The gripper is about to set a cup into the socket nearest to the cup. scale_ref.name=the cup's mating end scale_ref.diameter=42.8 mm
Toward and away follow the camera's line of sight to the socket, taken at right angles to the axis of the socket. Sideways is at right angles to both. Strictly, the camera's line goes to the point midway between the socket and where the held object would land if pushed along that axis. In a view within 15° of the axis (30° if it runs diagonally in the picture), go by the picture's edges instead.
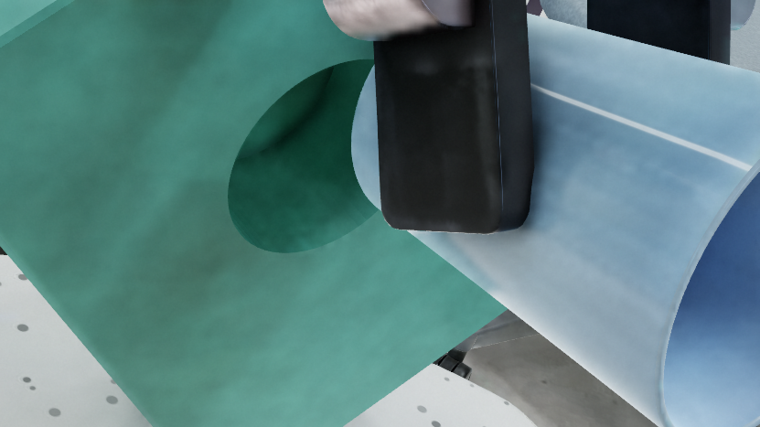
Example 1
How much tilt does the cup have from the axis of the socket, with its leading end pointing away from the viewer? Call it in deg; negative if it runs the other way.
6
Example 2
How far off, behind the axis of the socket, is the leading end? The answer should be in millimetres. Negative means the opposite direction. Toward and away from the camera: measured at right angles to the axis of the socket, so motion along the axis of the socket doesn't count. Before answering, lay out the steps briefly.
Leading end at [438, 110], socket at [330, 161]
Gap along the axis ≈ 19.8 mm
Pushed straight in, it lands at [372, 51]
Its miss has a component of 46.2 px toward the viewer
Scale that way ≈ 3.59 px/mm
Offset = 46.2 / 3.59 = 12.9 mm
=> -12.9
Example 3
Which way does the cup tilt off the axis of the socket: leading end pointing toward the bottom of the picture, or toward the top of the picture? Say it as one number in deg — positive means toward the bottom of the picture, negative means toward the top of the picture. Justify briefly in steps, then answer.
Leading end at [438, 110]
50 mm back along its center line: [683, 232]
If it were straight, that would be at [646, 301]
The difference has a component of 72.9 px toward the top of the picture
At about 7.41 px/mm, that's 72.9 / 7.41 = 9.8 mm
Its back end leans asin(9.8 / 50) = 11° that way, so its leading end points toward the bottom of the picture
=> 11
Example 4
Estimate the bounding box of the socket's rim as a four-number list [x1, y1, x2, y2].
[228, 59, 425, 253]
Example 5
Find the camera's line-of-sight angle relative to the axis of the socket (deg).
50
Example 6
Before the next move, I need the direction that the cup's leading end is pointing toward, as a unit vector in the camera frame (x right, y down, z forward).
[-0.58, -0.42, 0.70]
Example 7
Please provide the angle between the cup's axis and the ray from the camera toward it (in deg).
48
